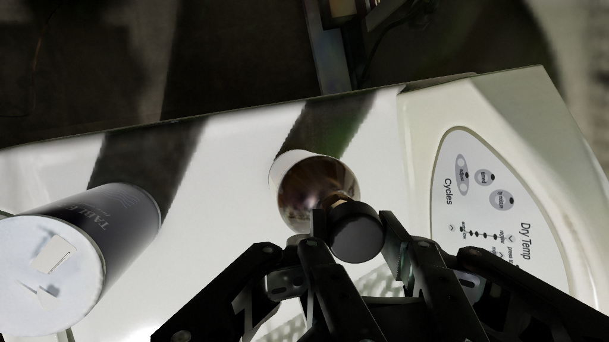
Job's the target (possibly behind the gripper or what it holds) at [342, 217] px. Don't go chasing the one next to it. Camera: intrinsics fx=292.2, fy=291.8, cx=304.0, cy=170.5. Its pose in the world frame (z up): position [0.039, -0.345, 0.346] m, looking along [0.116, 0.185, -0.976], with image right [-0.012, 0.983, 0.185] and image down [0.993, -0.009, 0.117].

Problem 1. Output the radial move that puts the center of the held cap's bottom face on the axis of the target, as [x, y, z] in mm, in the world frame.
[0.1, 0.1, 0.0]

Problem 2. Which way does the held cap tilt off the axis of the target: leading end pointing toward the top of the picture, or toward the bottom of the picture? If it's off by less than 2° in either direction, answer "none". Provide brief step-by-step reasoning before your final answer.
Leading end at (352, 225)
10 mm back along its center line: (355, 234)
If it were straight, that would be at (358, 231)
The difference has a component of 3.8 px toward the bottom of the picture
At about 1.82 px/mm, that's 3.8 / 1.82 = 2.1 mm
Its back end leans asin(2.1 / 10) = 12° that way, so its leading end points toward the top of the picture
=> Up

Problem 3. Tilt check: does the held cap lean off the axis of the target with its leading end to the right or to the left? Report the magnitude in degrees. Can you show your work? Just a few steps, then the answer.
Leading end at (352, 225)
10 mm back along its center line: (355, 234)
If it were straight, that would be at (358, 231)
The difference has a component of 3.3 px to the left
At about 1.8 px/mm, that's 3.3 / 1.8 = 1.8 mm
Its back end leans asin(1.8 / 10) = 10° that way, so its leading end points to the right
=> Right, 10°

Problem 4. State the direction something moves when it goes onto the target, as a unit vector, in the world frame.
[0.00, 0.00, -1.00]

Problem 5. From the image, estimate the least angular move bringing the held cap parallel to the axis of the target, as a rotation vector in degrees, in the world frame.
[-10, -12, 0]
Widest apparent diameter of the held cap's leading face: 55 px
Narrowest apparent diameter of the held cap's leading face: 48 px
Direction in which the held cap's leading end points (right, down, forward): [0.00, -0.33, 0.95]
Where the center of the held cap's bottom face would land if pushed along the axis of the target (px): (342, 216)
